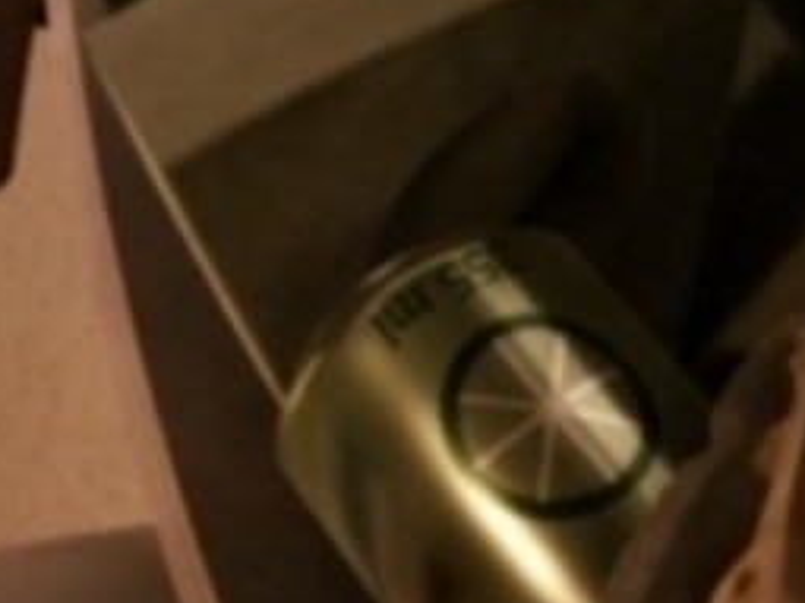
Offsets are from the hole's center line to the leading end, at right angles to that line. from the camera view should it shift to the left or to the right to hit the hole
to the right
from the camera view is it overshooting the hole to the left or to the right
to the left
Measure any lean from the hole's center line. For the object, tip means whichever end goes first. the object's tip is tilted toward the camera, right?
yes
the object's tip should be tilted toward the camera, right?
no
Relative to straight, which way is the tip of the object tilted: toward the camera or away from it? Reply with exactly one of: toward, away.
toward
